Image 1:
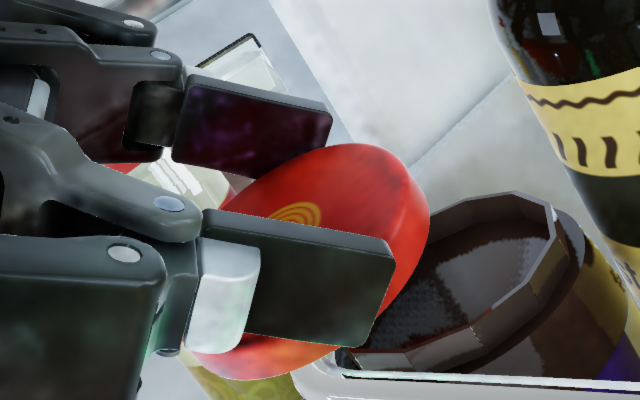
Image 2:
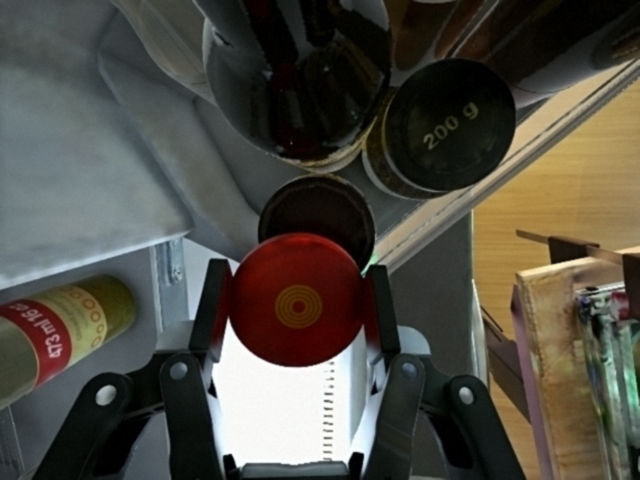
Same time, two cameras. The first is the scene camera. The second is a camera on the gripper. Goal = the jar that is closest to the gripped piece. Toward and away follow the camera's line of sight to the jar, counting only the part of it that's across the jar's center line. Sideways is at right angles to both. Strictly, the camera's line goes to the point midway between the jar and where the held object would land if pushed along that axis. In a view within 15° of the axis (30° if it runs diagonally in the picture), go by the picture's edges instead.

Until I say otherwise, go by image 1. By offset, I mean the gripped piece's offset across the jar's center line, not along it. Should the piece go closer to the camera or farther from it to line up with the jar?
Closer
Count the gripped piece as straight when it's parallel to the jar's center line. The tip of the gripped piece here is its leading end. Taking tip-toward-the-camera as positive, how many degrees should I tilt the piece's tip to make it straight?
10 degrees
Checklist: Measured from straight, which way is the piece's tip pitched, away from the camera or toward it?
The tip is pitched 10° away from the camera.
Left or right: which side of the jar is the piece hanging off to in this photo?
left
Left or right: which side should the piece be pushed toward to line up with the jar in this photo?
right
